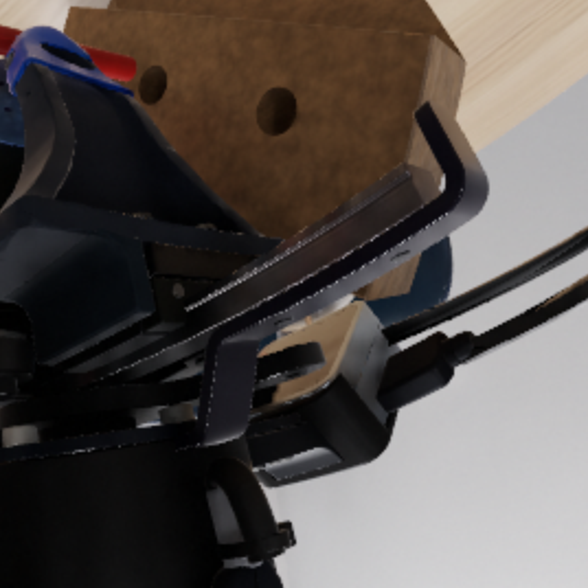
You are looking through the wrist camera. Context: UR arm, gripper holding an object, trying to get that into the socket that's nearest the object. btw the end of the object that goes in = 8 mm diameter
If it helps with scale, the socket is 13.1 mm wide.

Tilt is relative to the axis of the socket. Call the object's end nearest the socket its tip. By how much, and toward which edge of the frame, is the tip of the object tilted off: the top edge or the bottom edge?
4.0° toward the top edge
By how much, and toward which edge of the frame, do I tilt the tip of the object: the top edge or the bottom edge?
4.0° toward the bottom edge
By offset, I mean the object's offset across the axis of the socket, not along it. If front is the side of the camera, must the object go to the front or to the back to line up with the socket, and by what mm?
To the front, 2.3 mm.
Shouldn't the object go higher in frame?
No
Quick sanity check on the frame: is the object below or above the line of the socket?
Above
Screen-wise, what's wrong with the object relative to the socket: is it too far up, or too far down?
It's too far up on the screen.
